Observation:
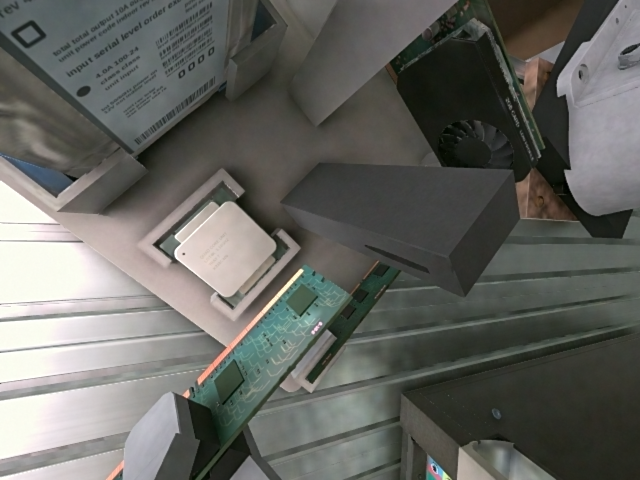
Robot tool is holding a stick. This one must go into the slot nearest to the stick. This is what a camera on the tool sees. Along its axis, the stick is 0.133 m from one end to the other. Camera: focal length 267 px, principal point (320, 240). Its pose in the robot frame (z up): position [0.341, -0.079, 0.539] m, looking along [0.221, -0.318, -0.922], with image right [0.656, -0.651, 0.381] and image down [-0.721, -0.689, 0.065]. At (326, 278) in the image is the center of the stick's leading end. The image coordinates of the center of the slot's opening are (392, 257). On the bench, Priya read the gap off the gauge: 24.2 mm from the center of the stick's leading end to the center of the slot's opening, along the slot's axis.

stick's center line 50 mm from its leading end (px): (227, 390)
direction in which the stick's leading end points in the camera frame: [0.67, -0.71, 0.22]
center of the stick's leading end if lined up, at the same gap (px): (354, 304)
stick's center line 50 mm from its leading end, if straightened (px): (228, 392)
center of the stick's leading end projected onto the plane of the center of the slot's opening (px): (365, 232)
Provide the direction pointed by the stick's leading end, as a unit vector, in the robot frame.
[1.00, -0.01, 0.01]
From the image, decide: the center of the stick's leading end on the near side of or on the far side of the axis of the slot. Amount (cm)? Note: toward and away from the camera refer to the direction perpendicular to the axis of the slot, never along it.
near side, 0.25 cm
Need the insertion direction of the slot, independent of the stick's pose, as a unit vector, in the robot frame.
[1.00, 0.00, 0.00]
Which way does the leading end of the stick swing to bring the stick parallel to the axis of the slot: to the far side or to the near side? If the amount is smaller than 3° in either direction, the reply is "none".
none
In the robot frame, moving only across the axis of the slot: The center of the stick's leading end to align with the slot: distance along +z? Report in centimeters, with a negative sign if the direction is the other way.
0.48
